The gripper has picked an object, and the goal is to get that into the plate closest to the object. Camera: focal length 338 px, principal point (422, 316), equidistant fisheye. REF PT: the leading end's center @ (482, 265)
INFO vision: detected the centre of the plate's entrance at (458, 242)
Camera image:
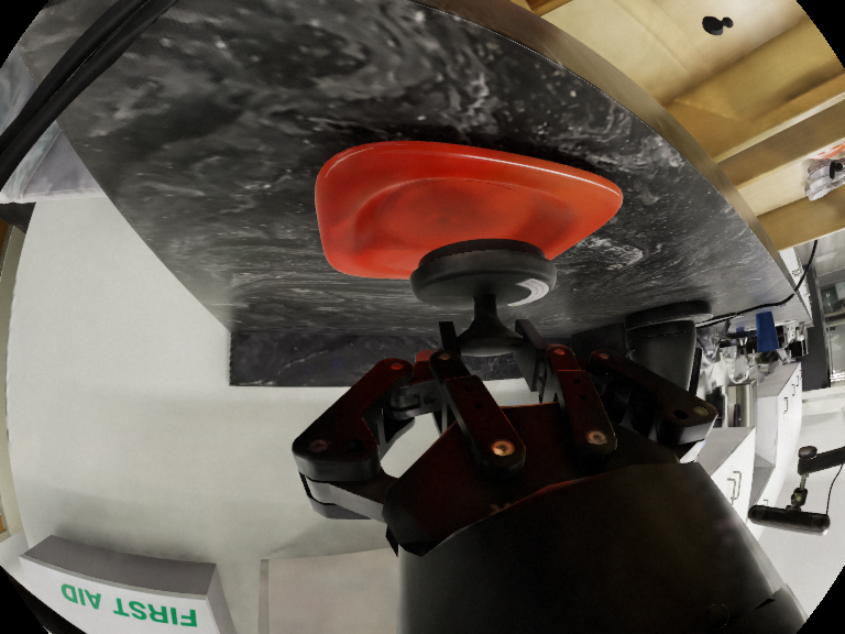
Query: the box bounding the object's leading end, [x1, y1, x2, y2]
[418, 238, 545, 283]

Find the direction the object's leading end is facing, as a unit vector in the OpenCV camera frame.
[-0.03, -0.98, 0.20]

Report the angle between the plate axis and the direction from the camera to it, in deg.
67.0°

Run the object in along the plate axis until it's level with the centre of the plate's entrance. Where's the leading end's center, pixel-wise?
(479, 235)

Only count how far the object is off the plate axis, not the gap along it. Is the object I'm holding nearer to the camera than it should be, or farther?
It's nearer than it should be.

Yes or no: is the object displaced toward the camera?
Yes

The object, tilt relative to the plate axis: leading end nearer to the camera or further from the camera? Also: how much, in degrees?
Further, 1.0°

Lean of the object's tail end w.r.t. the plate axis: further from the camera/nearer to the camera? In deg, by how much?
Nearer, 1.0°

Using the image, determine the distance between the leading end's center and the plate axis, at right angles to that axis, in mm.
13.9 mm
